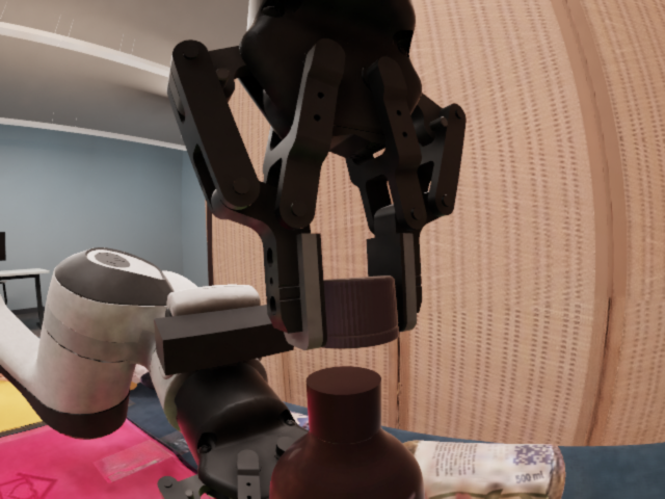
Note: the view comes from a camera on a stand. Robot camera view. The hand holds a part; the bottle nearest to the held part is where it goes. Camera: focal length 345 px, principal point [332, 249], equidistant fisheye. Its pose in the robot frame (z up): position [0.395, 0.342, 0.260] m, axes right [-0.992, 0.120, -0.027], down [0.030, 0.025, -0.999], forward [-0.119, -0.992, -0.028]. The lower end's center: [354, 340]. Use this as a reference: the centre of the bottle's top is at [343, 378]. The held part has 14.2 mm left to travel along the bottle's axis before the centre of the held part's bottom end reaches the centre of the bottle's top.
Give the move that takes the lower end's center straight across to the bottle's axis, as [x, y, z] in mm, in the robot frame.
[4.6, 2.3, 0.0]

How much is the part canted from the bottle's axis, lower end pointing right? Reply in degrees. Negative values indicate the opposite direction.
3

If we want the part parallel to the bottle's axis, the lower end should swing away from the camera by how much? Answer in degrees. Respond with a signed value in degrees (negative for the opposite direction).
5

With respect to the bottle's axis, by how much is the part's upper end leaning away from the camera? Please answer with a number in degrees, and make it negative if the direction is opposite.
5

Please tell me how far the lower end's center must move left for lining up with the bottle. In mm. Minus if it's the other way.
4.2

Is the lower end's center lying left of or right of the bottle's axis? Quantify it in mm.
right, 4.2 mm

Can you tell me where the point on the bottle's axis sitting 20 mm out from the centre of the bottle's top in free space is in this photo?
[342, 327]

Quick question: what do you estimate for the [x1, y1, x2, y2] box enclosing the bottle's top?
[306, 365, 381, 394]

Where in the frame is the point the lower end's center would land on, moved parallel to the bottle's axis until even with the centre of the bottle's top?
[354, 375]

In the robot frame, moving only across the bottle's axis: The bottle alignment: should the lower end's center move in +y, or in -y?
+y

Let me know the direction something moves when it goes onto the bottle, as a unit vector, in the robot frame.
[0.00, 0.00, -1.00]

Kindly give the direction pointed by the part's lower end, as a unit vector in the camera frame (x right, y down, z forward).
[0.07, 1.00, -0.07]

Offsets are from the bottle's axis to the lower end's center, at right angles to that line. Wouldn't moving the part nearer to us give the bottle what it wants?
Yes
